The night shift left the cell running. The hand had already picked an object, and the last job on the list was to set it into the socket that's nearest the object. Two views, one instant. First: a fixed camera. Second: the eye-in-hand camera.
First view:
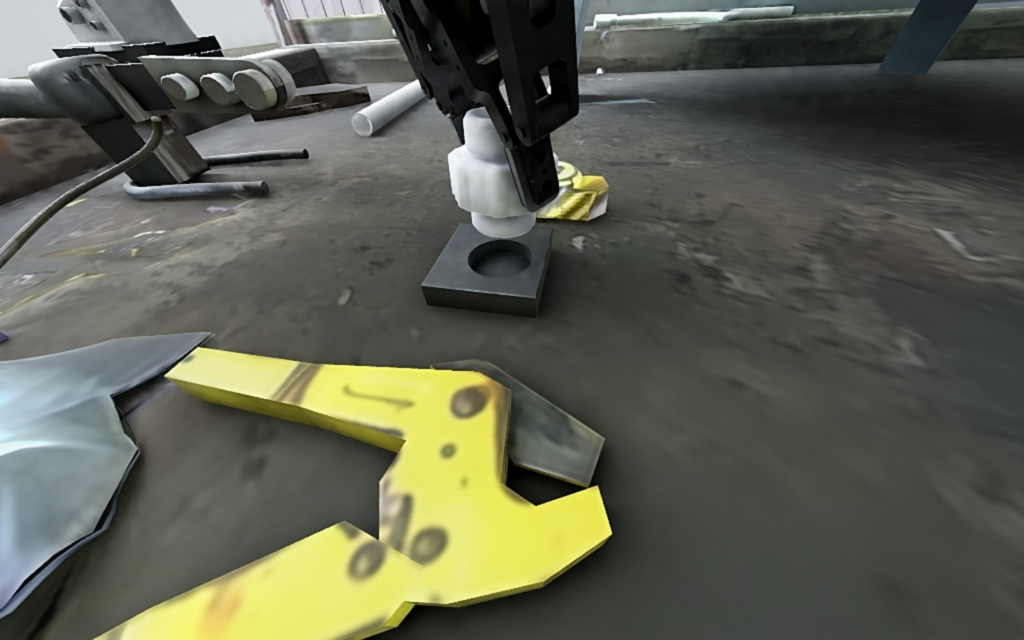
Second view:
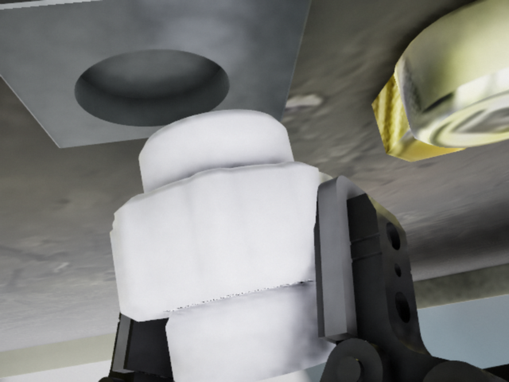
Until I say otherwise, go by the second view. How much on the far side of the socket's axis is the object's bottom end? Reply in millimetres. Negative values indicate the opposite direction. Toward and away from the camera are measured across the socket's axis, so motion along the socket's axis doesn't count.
0
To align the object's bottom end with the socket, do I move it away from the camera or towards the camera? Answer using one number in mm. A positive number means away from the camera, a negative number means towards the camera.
0
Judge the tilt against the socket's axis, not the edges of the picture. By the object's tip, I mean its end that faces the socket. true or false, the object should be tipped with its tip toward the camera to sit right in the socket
false
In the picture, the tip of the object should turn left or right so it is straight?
right
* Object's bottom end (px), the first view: (503, 224)
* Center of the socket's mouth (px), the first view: (499, 257)
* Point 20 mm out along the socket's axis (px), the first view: (497, 231)
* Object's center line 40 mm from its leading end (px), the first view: (502, 161)
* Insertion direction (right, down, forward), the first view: [0.04, 0.70, 0.72]
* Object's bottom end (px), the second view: (212, 140)
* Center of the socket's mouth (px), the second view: (154, 93)
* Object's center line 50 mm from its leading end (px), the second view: (247, 313)
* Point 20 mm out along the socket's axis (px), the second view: (161, 155)
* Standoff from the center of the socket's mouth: 17 mm
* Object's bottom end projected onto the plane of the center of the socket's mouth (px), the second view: (205, 88)
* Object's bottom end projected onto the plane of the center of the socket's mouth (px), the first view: (505, 245)
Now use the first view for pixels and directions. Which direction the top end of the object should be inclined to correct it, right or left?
It should be inclined to the left.
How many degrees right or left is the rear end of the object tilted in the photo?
2.7° right.
